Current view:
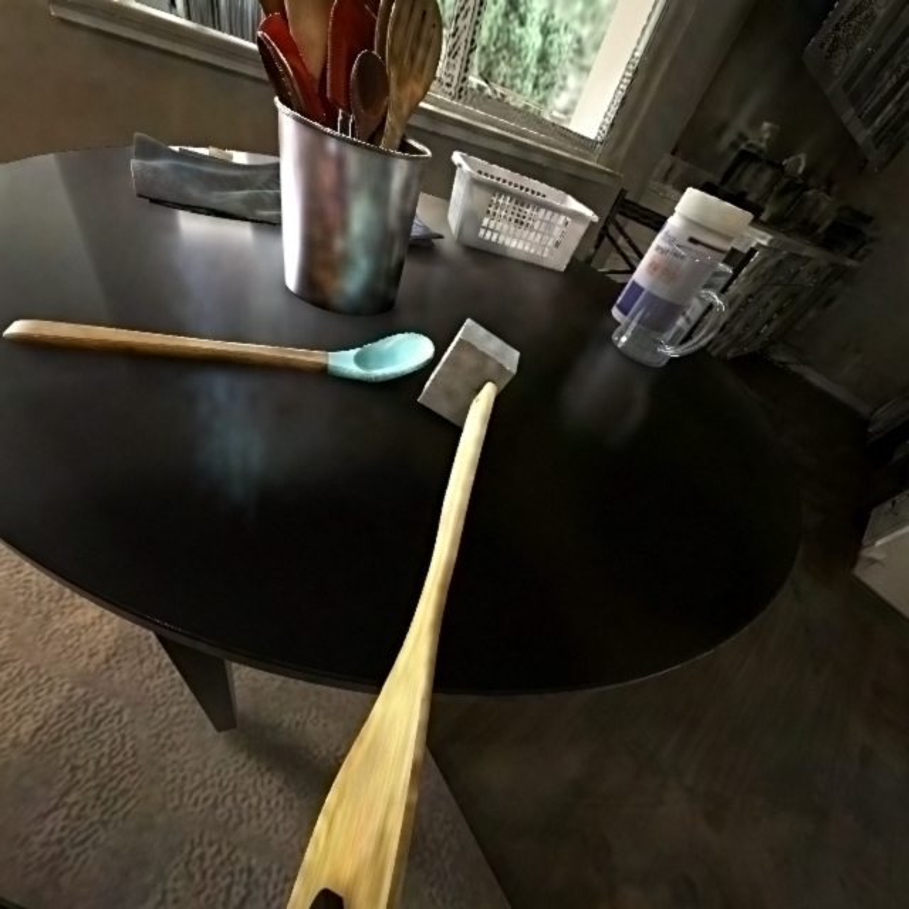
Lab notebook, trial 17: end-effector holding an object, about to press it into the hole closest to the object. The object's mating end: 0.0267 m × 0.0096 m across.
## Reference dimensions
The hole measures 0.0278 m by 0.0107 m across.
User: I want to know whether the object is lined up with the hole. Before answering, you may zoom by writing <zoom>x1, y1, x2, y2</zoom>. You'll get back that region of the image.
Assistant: <zoom>440, 330, 590, 480</zoom>
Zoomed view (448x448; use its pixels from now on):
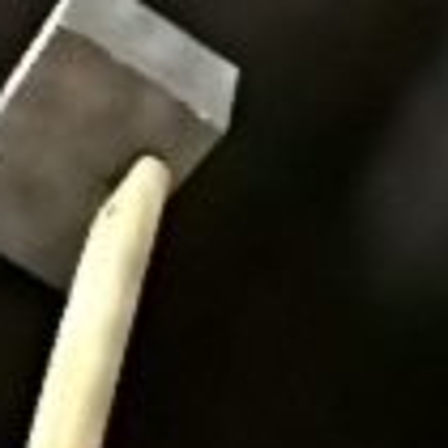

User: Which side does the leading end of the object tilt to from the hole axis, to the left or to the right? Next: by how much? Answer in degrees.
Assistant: 1° left

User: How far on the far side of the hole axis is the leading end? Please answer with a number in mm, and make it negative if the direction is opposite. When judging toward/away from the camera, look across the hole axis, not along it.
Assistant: -9

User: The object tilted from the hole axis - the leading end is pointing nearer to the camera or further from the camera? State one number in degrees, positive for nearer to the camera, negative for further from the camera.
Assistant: 0
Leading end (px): [133, 194]
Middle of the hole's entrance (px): [125, 182]
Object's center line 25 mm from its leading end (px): [119, 248]
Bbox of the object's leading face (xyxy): [99, 155, 168, 231]
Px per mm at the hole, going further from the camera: 3.0
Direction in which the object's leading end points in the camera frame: [0.20, -0.65, 0.73]
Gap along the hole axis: 18 mm
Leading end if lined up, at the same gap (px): [114, 218]
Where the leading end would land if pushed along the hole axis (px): [143, 158]
